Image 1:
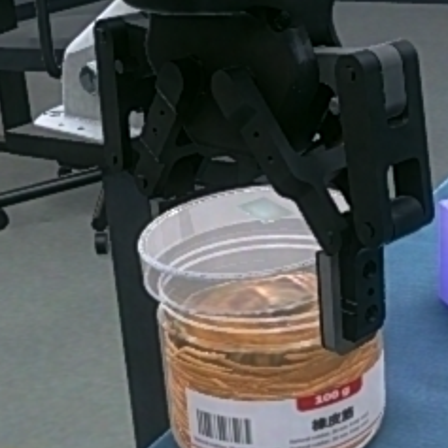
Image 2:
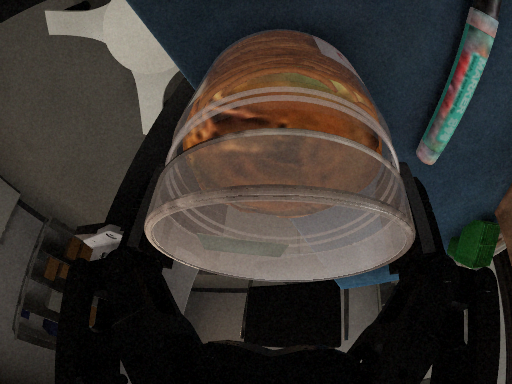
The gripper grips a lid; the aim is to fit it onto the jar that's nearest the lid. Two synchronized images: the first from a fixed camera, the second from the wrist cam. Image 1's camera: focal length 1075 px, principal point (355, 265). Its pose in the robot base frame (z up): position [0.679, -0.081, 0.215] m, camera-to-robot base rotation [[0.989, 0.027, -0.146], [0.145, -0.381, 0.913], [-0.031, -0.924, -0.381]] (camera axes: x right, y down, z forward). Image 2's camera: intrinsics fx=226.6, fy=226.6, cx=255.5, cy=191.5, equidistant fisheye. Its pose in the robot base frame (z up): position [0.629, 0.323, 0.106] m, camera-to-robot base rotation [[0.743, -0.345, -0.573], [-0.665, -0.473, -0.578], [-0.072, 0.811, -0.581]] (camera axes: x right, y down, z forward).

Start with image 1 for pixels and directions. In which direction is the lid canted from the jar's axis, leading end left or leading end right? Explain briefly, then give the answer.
Leading end at (259, 262)
10 mm back along its center line: (255, 237)
If it were straight, that would be at (257, 237)
The difference has a component of 1.8 px left
At about 2.81 px/mm, that's 1.8 / 2.81 = 0.6 mm
Its tail end leans asin(0.6 / 10) = 3° that way, so its leading end points right
Answer: right
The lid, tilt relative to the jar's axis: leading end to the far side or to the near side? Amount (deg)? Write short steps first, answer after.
Leading end at (259, 262)
10 mm back along its center line: (255, 237)
If it were straight, that would be at (257, 237)
The difference has a component of 0.4 px to the near side
At about 0.98 px/mm, that's 0.4 / 0.98 = 0.4 mm
Its tail end leans asin(0.4 / 10) = 2° that way, so its leading end points to the far side
Answer: far side, 2 degrees
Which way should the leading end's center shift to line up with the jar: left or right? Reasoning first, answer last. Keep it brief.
Leading end at (259, 262), jar at (268, 273)
Gap along the axis ≈ 4.9 mm
Pushed straight on, it lands at (260, 275)
Its miss has a component of 8.1 px left
Scale that way ≈ 2.76 px/mm
Offset = 8.1 / 2.76 = 2.9 mm
Answer: right
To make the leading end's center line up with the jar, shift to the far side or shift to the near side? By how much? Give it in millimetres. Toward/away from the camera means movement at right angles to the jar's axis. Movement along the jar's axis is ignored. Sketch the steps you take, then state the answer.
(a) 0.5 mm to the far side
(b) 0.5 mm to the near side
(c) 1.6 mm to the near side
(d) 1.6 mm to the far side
Image 1: leading end at (259, 262), jar at (268, 273)
Image 2: leading end at (280, 220), jar at (282, 202)
Let g be the gap along the axis, d the offset away from image 1's camera, and s the offset to the right in image 1
s ≈ -2.9 mm
In image 1 it looks 3.9 mm out along the axis: 0.92 g + 0.38 d = 3.9
In image 2 it looks -0.6 mm across the axis (right is positive): -0.78 d + 0.63 s = -0.6
Solving: g = 4.9 mm, d = -1.6 mm
Answer: d
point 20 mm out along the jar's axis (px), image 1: (264, 221)
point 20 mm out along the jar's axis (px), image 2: (280, 259)
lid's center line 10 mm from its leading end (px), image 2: (279, 248)
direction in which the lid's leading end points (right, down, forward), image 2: [0.08, -0.85, 0.52]
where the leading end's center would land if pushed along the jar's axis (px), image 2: (280, 207)
